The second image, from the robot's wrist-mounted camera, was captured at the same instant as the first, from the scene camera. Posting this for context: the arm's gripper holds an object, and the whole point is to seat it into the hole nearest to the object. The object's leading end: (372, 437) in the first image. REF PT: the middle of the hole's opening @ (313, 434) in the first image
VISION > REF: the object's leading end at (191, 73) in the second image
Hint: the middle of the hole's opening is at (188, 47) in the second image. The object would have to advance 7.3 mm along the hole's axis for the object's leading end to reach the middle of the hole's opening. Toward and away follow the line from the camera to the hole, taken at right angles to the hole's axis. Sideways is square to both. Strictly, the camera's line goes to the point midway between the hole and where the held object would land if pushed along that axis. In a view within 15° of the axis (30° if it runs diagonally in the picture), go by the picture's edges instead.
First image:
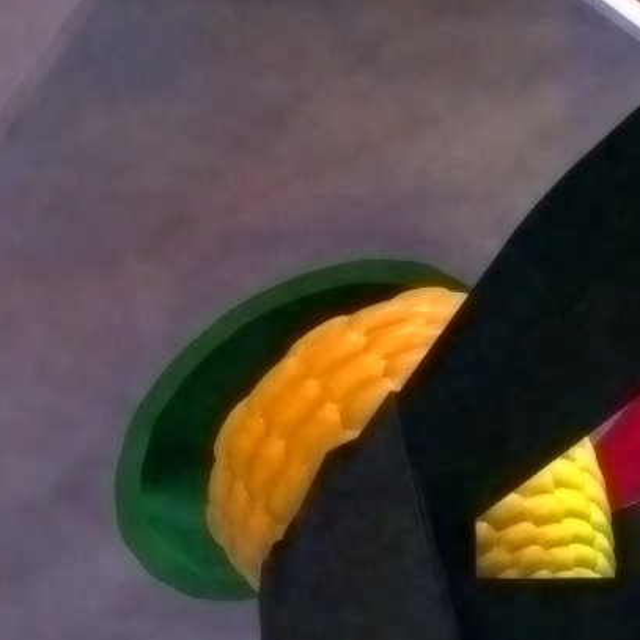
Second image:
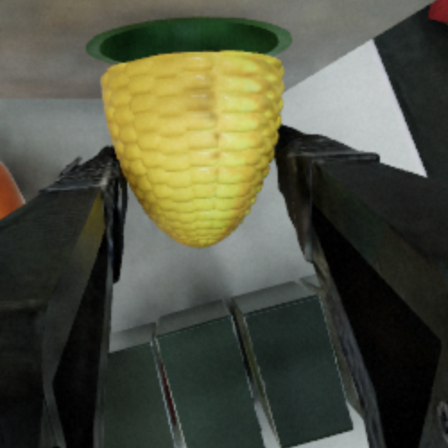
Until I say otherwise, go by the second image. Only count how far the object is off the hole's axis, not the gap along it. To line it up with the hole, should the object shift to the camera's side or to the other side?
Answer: the other side

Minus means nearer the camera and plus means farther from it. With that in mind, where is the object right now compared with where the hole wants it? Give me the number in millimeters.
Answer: -5.4 mm

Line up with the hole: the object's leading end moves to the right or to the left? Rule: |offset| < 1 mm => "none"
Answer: none

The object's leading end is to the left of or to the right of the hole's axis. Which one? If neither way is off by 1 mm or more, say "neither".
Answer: neither

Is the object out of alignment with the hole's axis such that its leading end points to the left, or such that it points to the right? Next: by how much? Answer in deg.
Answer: 1 degree left

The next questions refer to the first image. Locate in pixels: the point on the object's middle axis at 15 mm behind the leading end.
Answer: (443, 525)

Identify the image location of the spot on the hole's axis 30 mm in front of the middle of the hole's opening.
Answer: (449, 611)

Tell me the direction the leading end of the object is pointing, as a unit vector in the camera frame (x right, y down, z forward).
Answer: [-0.51, -0.68, 0.53]

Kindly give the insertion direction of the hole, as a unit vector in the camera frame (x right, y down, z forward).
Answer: [-0.50, -0.67, 0.54]

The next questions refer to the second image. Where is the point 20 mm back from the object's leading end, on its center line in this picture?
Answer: (196, 162)

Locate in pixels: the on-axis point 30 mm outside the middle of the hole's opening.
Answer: (193, 176)

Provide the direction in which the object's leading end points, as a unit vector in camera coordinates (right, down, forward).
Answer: [-0.05, -0.98, 0.17]

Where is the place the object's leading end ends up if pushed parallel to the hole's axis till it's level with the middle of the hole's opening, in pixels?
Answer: (190, 41)

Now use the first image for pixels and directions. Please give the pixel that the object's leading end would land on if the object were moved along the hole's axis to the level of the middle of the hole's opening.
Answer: (340, 396)
